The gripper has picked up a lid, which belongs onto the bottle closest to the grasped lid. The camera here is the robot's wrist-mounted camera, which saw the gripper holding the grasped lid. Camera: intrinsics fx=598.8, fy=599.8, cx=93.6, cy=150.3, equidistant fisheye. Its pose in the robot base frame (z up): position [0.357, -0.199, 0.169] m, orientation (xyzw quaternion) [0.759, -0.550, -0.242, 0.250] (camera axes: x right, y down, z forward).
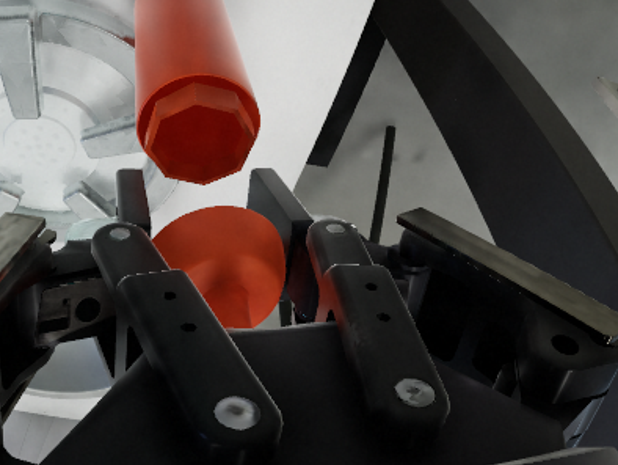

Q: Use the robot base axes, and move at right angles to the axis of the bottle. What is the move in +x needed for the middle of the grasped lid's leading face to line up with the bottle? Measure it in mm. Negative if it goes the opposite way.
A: 11

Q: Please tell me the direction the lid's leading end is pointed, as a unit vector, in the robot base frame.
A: [-0.21, 0.06, -0.98]

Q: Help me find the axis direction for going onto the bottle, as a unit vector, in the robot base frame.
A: [0.00, 0.00, -1.00]

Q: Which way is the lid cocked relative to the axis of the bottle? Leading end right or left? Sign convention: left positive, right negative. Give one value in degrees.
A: 8

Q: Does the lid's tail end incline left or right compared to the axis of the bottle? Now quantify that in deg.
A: right, 8°

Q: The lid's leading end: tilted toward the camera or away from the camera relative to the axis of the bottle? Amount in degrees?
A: away, 9°

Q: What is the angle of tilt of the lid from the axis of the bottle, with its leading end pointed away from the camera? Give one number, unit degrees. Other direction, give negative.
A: 9

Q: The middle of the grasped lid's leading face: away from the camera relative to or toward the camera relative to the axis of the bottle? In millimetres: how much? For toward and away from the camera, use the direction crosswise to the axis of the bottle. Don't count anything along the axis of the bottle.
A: away, 13 mm

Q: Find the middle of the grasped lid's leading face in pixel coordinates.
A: (212, 264)

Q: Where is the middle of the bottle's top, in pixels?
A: (199, 145)

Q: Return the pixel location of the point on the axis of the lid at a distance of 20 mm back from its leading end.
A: (228, 323)

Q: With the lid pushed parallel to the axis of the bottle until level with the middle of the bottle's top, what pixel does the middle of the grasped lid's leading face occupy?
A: (207, 179)

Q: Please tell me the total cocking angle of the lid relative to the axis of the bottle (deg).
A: 12°
